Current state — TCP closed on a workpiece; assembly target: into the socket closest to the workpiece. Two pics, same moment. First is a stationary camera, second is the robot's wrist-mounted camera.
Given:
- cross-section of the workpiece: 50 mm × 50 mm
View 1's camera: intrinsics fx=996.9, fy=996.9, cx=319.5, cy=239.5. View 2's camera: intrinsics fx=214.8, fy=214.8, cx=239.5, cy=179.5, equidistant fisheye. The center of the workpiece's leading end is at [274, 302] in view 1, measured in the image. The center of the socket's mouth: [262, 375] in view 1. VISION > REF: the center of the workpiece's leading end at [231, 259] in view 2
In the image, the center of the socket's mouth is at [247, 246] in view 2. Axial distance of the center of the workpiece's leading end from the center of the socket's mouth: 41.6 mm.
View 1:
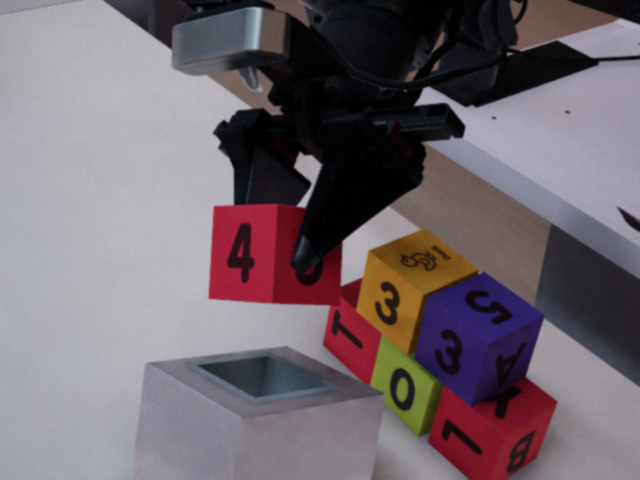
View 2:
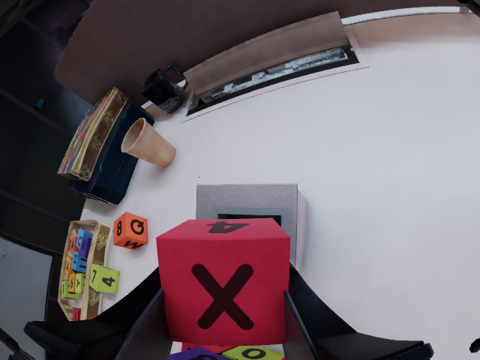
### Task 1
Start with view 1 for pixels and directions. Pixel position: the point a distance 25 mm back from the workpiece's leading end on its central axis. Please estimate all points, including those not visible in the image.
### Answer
[276, 255]
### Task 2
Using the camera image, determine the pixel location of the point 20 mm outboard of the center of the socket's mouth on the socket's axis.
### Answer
[267, 340]
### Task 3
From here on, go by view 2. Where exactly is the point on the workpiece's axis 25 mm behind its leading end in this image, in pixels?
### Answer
[228, 275]
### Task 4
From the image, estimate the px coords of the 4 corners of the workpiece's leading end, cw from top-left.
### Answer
[188, 219], [272, 217], [272, 294], [194, 294]
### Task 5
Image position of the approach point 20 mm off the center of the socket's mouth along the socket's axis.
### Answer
[241, 251]
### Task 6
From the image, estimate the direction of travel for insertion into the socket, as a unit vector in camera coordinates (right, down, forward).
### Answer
[0.25, 0.12, 0.96]
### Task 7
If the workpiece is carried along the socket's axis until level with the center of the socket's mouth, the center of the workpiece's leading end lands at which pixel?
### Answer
[246, 247]
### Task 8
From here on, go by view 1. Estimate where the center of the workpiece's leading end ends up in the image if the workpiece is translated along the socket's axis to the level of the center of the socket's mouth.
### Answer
[263, 375]
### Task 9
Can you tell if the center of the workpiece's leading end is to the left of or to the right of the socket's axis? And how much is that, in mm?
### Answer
0.7 mm right
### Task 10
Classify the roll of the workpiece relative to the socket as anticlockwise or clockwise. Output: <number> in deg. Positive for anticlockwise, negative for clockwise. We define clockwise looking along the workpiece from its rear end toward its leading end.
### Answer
2
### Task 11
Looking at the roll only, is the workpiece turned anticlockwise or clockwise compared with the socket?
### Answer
Anticlockwise
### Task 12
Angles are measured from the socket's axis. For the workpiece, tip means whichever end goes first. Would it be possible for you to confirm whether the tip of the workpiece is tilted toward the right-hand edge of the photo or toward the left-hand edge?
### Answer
It is tilted toward the right-hand edge.
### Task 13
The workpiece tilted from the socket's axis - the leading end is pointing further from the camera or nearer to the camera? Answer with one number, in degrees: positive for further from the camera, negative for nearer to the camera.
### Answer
-13
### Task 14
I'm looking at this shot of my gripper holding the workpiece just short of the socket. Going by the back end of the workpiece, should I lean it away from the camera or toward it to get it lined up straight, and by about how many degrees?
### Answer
Toward the camera, 13°
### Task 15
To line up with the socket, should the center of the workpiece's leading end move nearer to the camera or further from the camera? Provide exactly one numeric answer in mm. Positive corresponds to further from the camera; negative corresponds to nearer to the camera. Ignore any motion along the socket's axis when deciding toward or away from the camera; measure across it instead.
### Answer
0.3
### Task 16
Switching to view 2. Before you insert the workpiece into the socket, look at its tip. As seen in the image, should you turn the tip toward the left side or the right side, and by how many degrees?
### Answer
The right side, 13 degrees
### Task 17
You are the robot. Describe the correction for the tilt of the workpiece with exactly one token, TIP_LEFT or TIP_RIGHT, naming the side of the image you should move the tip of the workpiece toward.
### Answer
TIP_RIGHT
